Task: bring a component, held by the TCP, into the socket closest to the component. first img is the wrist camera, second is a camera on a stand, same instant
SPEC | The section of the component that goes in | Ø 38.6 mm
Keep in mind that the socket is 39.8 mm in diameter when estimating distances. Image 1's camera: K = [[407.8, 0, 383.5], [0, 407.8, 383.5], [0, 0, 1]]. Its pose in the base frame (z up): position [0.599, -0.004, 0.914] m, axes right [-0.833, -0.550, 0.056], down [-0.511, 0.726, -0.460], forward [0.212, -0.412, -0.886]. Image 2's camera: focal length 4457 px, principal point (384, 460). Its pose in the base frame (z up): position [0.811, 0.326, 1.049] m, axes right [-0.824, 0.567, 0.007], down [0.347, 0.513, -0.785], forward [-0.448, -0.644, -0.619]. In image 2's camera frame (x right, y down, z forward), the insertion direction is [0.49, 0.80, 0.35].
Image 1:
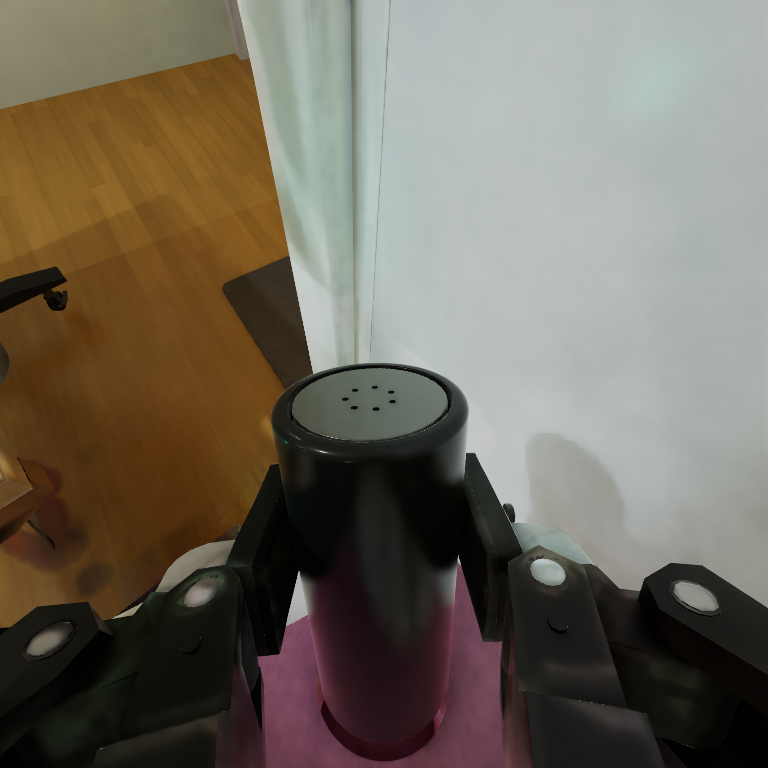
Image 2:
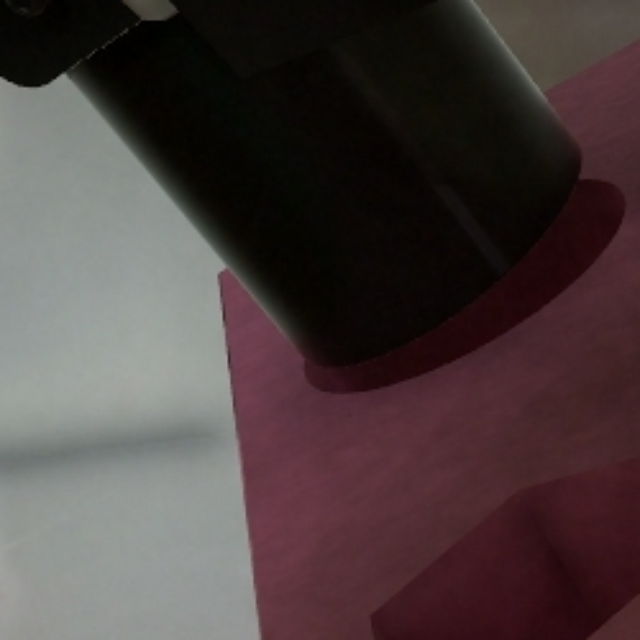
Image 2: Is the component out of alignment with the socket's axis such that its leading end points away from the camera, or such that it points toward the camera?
Away
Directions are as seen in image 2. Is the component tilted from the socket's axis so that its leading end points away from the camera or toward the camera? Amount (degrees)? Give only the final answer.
Away, 2°
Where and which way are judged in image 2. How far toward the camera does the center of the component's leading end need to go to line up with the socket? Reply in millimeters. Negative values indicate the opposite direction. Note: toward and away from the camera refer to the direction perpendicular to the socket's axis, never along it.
0.5
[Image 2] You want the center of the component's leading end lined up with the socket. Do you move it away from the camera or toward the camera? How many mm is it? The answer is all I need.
Toward, 0.5 mm
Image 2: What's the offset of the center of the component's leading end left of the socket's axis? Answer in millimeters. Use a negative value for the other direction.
0.2
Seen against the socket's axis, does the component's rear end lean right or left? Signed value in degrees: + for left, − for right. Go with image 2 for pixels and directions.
7
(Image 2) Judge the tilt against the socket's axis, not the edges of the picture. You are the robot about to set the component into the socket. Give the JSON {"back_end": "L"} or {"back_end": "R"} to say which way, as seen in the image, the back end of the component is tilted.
{"back_end": "L"}
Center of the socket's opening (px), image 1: (382, 675)
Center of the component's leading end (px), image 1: (384, 666)
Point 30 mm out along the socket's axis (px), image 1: (389, 618)
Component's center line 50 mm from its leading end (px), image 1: (377, 542)
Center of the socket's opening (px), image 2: (463, 284)
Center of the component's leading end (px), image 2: (440, 250)
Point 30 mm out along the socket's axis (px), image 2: (327, 54)
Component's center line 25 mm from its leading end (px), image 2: (303, 76)
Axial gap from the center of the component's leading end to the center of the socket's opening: 4.6 mm
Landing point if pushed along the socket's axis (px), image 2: (460, 284)
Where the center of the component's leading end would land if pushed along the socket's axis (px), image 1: (383, 674)
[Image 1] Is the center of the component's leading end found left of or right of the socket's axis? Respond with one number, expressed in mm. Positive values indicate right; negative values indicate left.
0.2
